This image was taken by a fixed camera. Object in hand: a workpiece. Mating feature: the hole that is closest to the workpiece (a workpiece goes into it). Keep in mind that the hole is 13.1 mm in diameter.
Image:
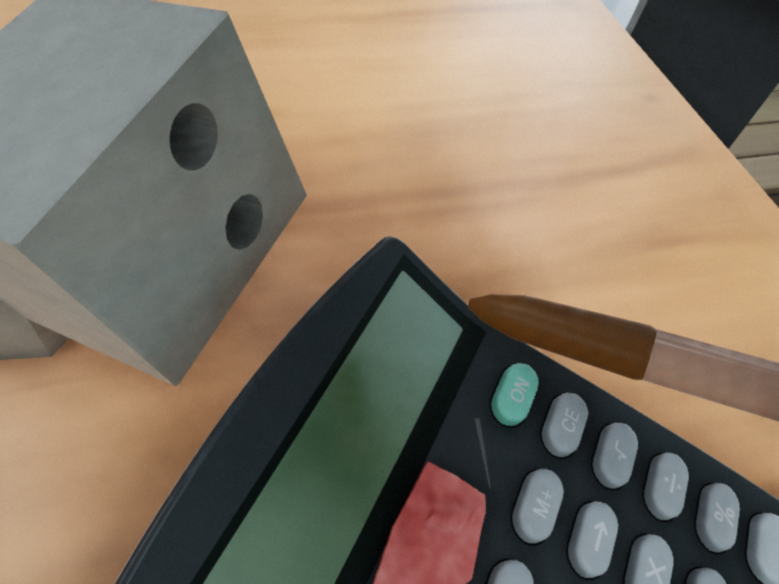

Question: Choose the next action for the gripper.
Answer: Move the workpiece 2.4 mm up in the image and 3.9 mm closer to the camera. Then slide it straight in.
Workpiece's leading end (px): (469,303)
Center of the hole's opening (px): (244,222)
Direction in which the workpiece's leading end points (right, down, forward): [-0.89, -0.27, 0.37]
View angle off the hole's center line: 53.3°
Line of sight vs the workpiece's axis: 76.0°
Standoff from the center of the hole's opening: 54.7 mm
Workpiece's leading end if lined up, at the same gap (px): (468,289)
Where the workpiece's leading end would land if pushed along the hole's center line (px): (251,235)
